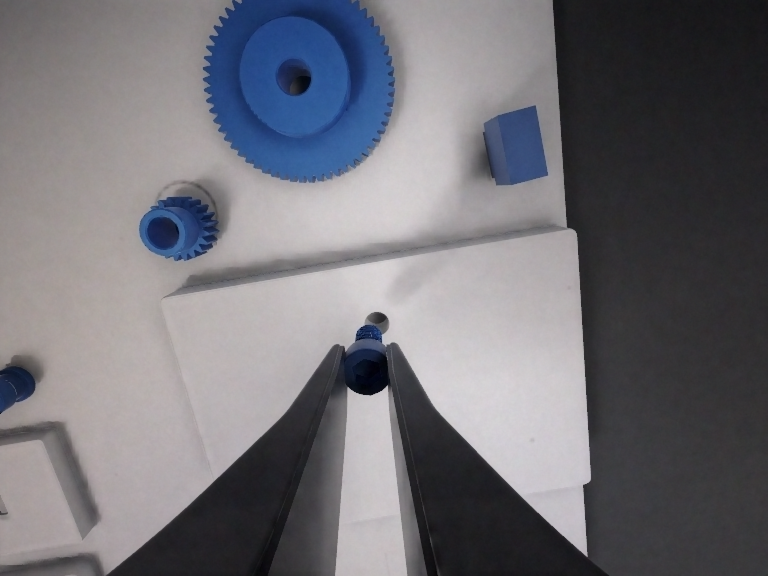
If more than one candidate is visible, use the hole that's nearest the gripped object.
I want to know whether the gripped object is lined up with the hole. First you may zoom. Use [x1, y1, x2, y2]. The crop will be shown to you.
[310, 270, 430, 390]
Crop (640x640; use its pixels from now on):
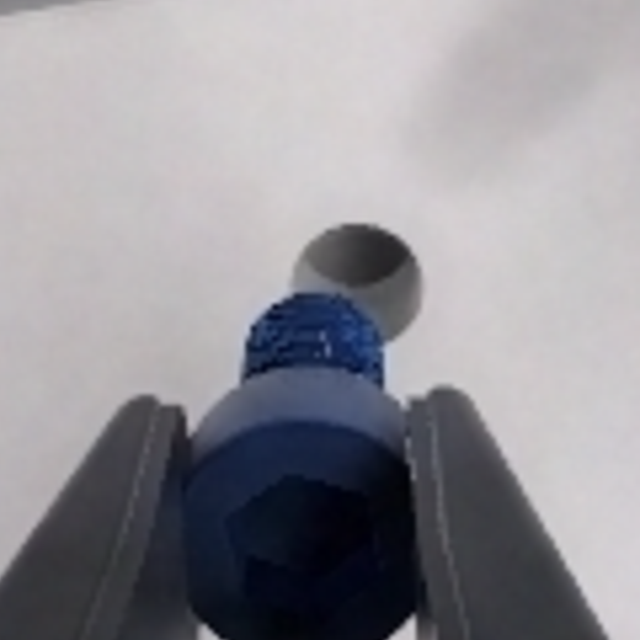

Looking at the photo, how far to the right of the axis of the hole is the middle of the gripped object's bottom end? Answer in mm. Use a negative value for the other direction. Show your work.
Leading end at (313, 354), hole at (357, 287)
Gap along the axis ≈ 19.3 mm
Pushed straight in, it lands at (316, 256)
Its miss has a component of 40.6 px to the left
Scale that way ≈ 14.64 px/mm
Offset = 40.6 / 14.64 = 2.8 mm
Final answer: -2.8

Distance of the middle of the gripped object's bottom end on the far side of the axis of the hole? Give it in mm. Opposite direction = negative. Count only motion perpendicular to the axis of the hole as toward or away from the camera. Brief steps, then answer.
Leading end at (313, 354), hole at (357, 287)
Gap along the axis ≈ 19.3 mm
Pushed straight in, it lands at (316, 256)
Its miss has a component of 31.0 px nearer to the camera
Scale that way ≈ 13.96 px/mm
Offset = 31.0 / 13.96 = 2.2 mm
Final answer: -2.2
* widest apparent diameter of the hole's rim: 132 px
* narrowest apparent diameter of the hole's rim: 124 px
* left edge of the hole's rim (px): (291, 287)
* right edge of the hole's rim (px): (423, 287)
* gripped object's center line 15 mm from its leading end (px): (307, 446)
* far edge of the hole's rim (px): (356, 350)
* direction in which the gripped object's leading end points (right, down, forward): [-0.01, -0.22, 0.98]
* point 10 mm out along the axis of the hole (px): (358, 337)
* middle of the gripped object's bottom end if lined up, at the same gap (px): (359, 389)
